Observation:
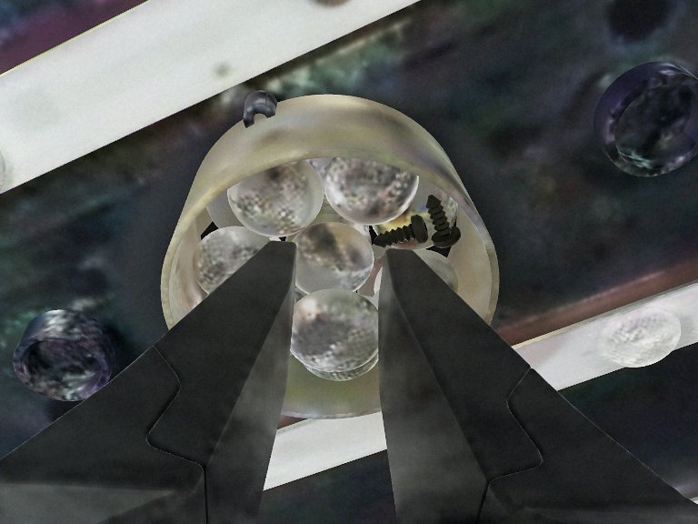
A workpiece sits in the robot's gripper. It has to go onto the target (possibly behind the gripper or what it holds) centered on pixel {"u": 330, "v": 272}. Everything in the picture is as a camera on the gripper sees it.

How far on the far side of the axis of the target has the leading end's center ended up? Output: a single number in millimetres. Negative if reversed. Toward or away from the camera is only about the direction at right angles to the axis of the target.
+0.5

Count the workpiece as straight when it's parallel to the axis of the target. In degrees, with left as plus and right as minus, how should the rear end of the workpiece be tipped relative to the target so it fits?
-3°

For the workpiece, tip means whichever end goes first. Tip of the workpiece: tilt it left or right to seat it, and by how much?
Left by 3°

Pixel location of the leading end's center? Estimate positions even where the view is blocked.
(334, 327)

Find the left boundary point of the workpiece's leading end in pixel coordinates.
(284, 329)

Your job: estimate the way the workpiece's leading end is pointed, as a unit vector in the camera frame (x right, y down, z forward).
[-0.01, -0.56, 0.83]

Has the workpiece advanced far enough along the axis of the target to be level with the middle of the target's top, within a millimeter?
No

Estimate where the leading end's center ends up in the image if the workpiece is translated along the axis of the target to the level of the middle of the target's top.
(330, 274)
